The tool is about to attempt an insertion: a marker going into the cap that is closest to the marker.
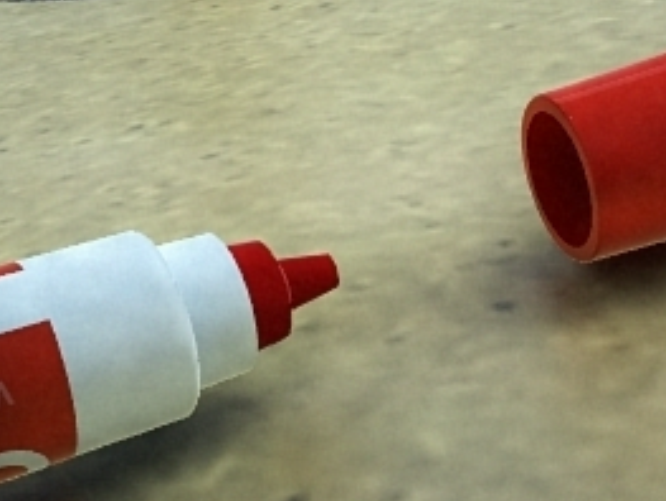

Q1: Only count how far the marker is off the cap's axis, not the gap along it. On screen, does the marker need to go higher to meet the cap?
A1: Yes
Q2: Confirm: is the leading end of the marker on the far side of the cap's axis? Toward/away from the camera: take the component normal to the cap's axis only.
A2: no
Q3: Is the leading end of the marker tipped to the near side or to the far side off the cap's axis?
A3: far side
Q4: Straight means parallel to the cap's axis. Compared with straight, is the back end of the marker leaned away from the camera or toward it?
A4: Toward the camera
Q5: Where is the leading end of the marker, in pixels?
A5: (330, 270)
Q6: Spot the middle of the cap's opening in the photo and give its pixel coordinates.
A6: (558, 179)
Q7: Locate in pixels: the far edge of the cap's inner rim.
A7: (534, 187)
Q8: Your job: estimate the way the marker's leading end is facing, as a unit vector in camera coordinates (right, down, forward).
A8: [0.87, -0.26, 0.42]
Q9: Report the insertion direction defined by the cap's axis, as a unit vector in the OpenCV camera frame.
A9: [0.92, -0.27, 0.27]
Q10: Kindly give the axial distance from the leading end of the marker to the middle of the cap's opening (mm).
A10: 24 mm
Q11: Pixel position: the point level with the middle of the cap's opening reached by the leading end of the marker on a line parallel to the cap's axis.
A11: (574, 196)
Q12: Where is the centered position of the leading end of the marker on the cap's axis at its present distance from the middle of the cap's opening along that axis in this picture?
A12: (318, 252)
